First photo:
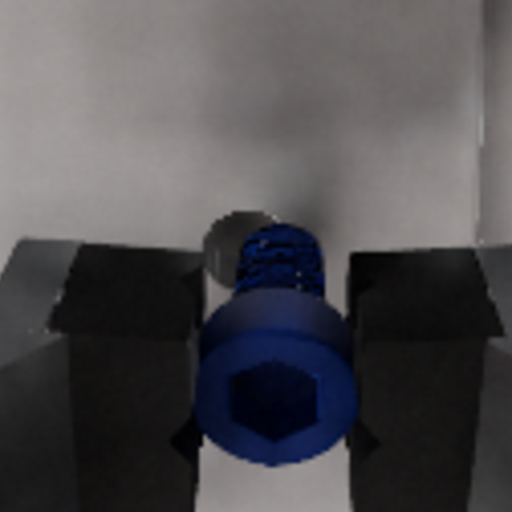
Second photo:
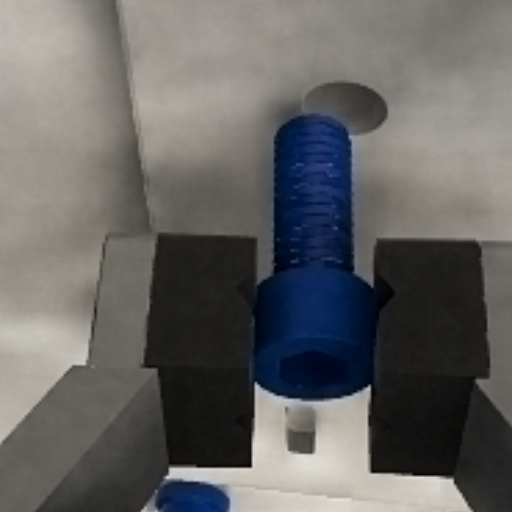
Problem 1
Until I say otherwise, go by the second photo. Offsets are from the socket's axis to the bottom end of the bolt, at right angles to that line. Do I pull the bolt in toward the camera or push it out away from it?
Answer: Pull it in toward the camera, 0.8 mm.

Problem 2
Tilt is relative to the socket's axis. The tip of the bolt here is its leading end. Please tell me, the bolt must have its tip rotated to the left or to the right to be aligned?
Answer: To the right.

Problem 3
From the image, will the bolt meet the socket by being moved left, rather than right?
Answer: No
